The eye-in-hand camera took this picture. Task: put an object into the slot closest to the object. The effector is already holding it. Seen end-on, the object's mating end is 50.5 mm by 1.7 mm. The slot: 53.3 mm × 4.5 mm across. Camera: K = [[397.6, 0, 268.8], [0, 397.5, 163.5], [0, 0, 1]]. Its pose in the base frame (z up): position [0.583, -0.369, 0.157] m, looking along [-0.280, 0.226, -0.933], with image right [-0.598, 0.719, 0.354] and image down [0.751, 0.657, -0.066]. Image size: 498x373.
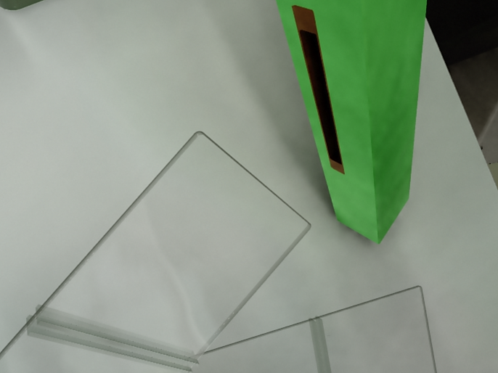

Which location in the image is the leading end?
(264, 184)
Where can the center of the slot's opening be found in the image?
(324, 110)
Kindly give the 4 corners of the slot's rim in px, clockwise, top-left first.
(299, 29), (316, 35), (341, 164), (330, 158)
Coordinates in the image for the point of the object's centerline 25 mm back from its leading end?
(200, 258)
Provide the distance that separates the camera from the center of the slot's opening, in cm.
10.7 cm
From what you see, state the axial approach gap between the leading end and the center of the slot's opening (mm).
25
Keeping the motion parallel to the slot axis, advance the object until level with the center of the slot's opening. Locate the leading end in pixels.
(318, 116)
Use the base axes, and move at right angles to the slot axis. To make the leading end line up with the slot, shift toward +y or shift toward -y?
-y
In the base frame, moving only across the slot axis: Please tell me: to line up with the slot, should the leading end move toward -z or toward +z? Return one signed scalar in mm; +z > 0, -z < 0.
5
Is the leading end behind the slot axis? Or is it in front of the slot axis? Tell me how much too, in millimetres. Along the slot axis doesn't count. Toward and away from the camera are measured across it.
5 mm behind
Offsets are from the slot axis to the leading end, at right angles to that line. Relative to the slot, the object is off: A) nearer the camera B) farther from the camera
B
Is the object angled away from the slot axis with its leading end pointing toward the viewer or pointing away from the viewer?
toward
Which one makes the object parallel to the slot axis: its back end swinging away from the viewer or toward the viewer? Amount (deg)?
14 degrees toward
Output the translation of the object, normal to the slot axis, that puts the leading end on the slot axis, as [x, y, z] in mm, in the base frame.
[0.0, -1.0, 4.7]
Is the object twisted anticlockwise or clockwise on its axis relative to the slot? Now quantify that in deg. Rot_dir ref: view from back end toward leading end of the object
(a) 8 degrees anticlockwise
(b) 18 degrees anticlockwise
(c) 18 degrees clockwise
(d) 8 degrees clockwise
b
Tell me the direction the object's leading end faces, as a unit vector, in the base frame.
[-0.97, -0.01, 0.25]
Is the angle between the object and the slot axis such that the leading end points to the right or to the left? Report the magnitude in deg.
3 degrees right
